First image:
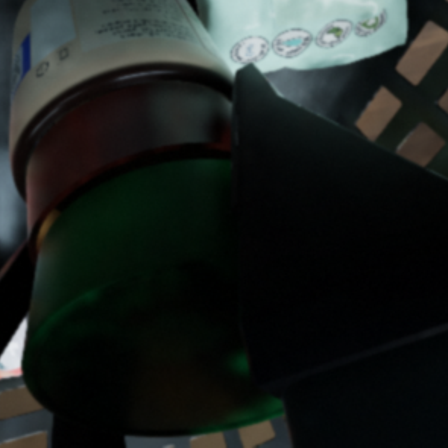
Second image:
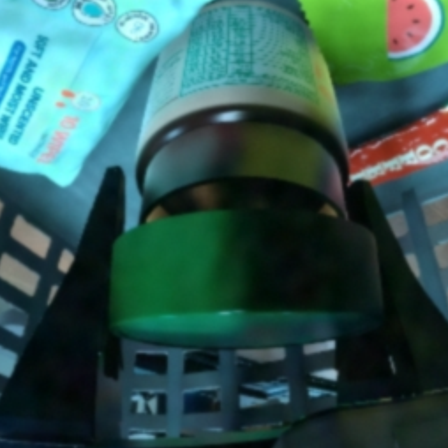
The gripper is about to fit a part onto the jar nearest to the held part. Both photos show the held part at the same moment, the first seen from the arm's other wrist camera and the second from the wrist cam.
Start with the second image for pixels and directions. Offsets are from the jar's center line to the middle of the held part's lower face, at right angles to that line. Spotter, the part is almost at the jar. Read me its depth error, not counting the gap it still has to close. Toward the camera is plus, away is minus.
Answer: +6 mm
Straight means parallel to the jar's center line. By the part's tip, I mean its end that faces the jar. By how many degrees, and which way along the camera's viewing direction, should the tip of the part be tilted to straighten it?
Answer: 13° away from the camera
